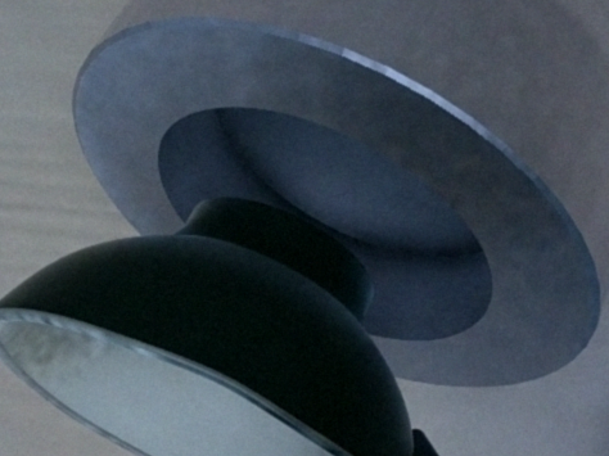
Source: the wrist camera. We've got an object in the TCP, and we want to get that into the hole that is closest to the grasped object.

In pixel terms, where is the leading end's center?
[281, 257]
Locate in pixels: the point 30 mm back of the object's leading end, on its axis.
[204, 413]
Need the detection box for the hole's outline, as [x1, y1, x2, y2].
[158, 107, 491, 340]
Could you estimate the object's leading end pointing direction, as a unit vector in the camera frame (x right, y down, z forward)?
[0.40, -0.83, 0.39]
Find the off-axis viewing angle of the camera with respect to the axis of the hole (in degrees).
61 degrees
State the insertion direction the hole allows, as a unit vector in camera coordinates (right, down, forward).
[0.42, -0.79, 0.44]
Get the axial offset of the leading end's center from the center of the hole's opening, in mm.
9.3 mm
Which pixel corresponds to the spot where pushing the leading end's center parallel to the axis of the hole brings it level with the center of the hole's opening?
[304, 215]
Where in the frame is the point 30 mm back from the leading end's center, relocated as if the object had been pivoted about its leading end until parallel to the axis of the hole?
[200, 407]
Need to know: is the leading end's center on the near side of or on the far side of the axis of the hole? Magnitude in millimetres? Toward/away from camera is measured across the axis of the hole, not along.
Near side, 4.6 mm
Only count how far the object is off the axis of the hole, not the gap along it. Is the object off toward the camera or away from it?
toward
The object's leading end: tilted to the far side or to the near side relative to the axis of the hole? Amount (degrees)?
Near side, 3 degrees
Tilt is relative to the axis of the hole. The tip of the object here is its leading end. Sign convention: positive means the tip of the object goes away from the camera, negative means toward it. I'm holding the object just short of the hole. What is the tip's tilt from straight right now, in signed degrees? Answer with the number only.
-3
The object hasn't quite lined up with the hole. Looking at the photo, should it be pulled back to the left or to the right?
It should be pulled back to the right.
